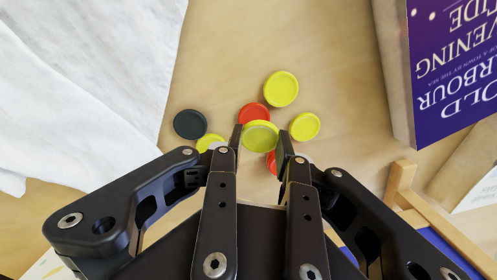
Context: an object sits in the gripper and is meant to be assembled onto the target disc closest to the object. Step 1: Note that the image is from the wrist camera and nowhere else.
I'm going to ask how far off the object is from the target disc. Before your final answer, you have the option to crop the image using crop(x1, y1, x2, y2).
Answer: crop(200, 100, 300, 200)
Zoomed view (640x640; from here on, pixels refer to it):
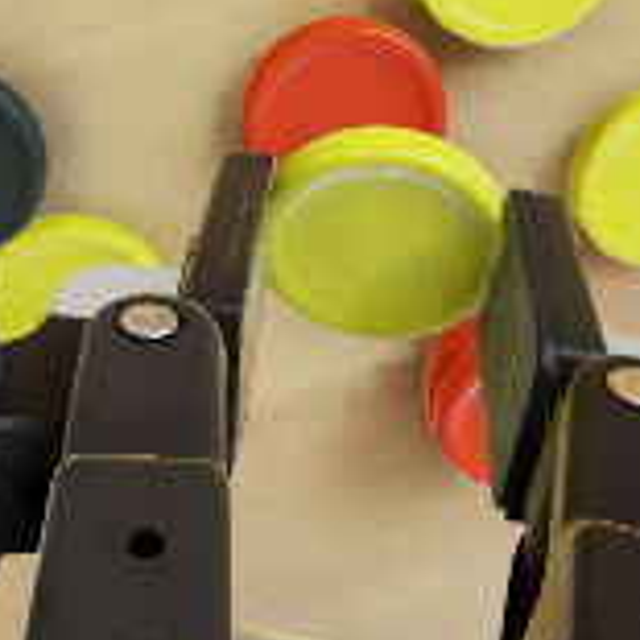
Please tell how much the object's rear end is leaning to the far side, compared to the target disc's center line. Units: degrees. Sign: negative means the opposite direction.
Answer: 8
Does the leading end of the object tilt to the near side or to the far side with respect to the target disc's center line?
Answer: Near side
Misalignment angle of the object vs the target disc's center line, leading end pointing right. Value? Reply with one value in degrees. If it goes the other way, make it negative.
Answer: 14
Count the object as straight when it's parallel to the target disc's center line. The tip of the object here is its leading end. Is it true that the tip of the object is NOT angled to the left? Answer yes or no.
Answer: yes
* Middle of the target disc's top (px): [346, 127]
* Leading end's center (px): [382, 225]
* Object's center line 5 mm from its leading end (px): [380, 251]
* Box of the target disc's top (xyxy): [242, 26, 449, 218]
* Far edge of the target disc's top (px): [373, 214]
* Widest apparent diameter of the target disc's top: 210 px
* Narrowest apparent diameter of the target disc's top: 189 px
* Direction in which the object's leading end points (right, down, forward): [0.10, -0.67, 0.74]
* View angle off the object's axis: 41°
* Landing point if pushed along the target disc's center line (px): [351, 125]
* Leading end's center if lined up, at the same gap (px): [376, 227]
